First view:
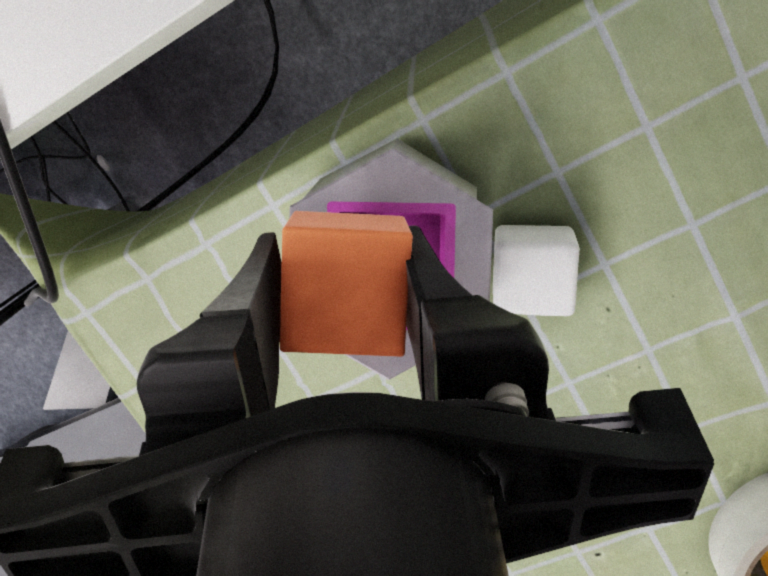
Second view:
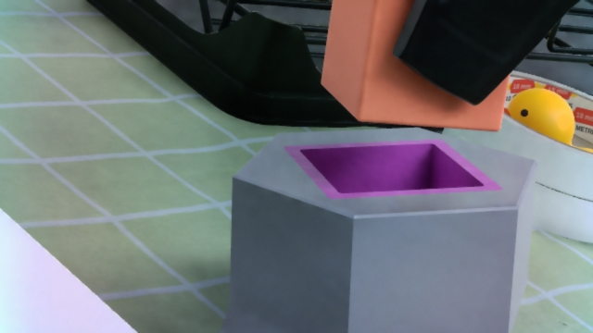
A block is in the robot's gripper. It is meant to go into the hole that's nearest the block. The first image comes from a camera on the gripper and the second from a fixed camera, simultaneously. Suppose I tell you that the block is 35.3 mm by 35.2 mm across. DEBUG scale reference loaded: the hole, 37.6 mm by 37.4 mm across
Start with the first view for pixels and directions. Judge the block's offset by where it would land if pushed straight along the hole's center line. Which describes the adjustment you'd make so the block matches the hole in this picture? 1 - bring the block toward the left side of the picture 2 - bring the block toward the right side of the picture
2

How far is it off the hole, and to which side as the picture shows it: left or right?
15.0 mm to the left

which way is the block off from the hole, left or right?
left

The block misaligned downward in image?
No

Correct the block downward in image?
Yes

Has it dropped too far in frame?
No

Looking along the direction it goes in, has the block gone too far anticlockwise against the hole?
No

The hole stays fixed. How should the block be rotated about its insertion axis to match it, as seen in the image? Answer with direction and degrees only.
counterclockwise 2 degrees

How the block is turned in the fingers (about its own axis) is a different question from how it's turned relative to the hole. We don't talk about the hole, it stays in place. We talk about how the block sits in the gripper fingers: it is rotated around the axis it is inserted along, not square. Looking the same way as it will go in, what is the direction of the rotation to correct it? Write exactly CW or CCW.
CCW

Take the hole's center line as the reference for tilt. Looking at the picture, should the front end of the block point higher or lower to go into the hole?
lower

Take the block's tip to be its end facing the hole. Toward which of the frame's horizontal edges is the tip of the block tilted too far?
Toward the top edge

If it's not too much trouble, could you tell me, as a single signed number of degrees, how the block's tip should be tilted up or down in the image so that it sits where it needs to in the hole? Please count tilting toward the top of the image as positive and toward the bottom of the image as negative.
-6°
